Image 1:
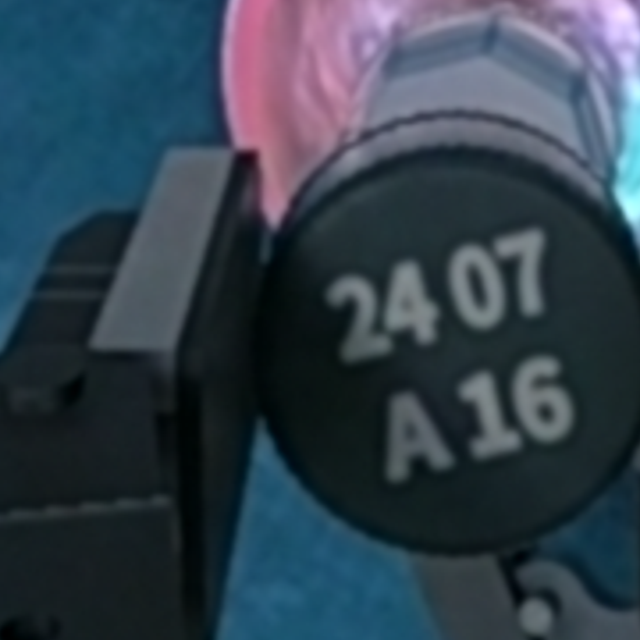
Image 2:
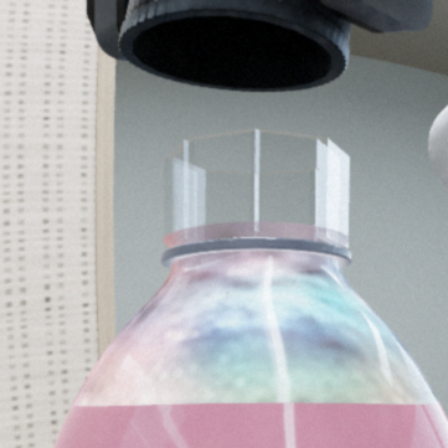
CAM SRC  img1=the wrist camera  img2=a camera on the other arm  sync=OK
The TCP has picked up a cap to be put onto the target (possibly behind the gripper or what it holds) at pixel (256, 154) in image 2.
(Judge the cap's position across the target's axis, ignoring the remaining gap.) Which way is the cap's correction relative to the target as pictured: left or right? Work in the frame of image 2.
Right
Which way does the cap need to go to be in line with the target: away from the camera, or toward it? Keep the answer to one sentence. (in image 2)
It needs to go away from the camera.
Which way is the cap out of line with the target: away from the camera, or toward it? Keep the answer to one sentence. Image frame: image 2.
It is out of line toward the camera.
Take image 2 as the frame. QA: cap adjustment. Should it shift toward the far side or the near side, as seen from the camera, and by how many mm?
Far side, 4 mm
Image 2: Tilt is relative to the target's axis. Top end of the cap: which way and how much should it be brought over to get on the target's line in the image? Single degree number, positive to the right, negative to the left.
-7°
